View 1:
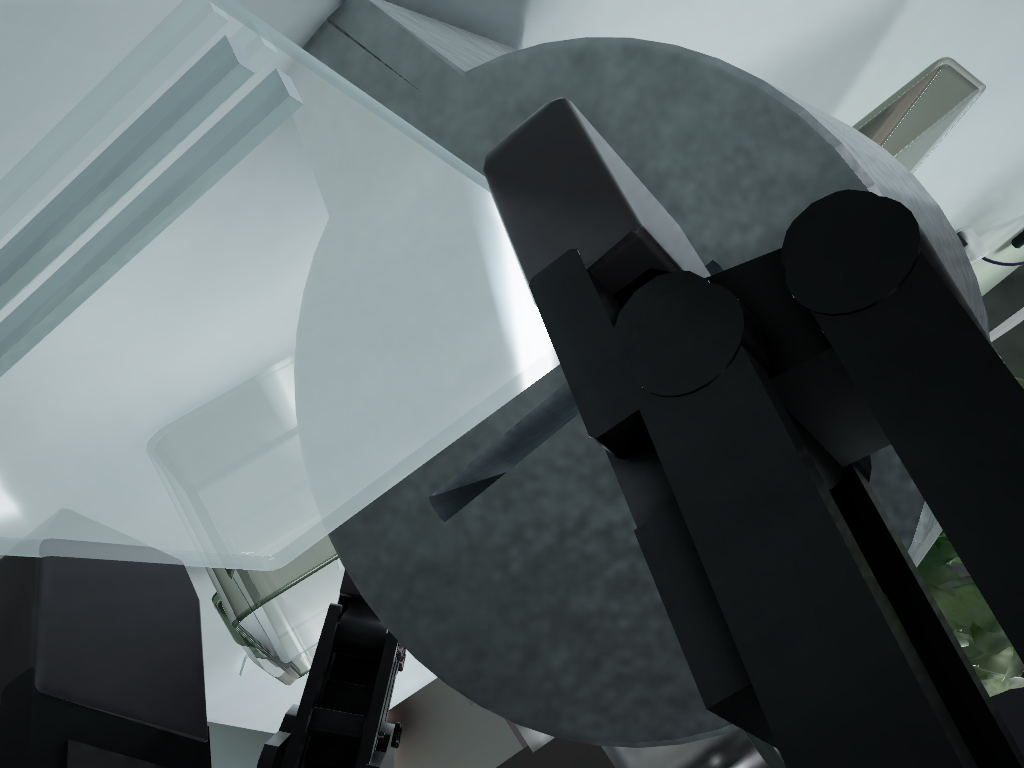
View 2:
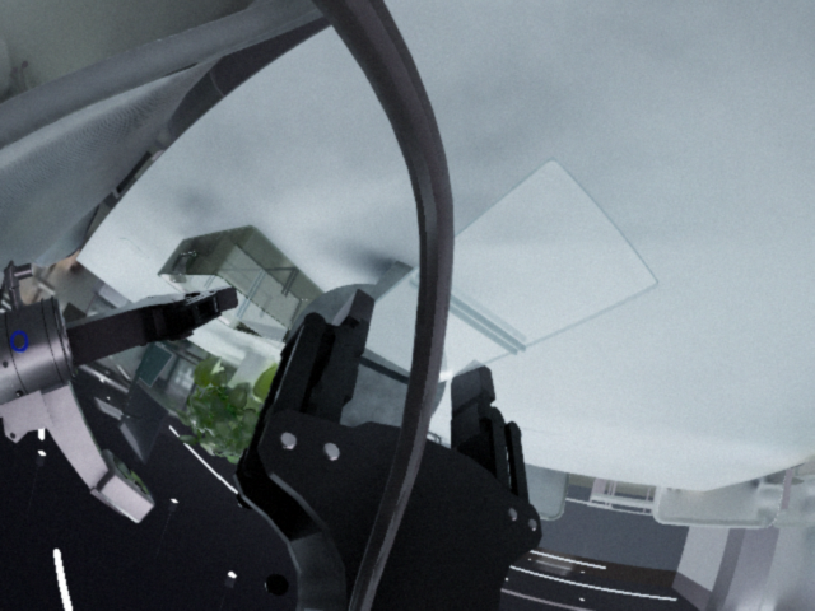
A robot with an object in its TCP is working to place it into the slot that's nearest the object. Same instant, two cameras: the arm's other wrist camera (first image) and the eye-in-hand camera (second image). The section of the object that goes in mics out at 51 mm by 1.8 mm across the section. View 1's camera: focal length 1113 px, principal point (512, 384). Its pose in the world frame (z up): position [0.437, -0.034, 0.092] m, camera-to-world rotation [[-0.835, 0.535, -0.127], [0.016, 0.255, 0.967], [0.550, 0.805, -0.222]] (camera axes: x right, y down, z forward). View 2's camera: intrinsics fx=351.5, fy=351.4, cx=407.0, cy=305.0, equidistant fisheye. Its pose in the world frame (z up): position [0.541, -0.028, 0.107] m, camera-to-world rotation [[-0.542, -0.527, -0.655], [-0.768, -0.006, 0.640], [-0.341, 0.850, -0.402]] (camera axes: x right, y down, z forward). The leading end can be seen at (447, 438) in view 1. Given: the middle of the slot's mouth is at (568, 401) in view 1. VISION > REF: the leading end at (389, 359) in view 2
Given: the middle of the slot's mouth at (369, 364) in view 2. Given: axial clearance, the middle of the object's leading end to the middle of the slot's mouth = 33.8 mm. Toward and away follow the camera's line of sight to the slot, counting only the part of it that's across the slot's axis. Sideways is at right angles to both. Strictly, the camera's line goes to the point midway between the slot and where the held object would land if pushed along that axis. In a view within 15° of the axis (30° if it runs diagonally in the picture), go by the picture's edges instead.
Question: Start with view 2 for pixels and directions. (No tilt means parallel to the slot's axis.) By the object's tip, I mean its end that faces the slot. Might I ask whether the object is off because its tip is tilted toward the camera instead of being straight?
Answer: Yes
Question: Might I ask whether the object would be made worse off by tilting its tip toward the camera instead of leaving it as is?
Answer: Yes
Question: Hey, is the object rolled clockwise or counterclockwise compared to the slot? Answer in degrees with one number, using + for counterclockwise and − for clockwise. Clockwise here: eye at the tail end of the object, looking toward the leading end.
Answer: -0.9
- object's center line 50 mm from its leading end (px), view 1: (44, 327)
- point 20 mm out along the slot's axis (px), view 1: (492, 418)
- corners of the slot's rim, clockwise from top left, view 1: (427, 498), (714, 258), (735, 286), (443, 523)
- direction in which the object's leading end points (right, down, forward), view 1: [0.47, 0.18, 0.86]
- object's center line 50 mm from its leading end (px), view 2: (462, 318)
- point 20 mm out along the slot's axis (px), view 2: (379, 358)
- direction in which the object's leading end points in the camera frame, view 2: [-0.54, 0.39, 0.75]
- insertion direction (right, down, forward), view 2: [-0.33, 0.29, 0.90]
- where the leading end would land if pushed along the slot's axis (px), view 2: (371, 368)
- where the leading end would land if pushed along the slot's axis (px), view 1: (586, 404)
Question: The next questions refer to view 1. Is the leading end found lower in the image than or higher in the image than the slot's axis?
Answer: lower
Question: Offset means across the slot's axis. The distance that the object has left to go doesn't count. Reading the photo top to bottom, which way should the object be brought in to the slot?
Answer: Toward the top
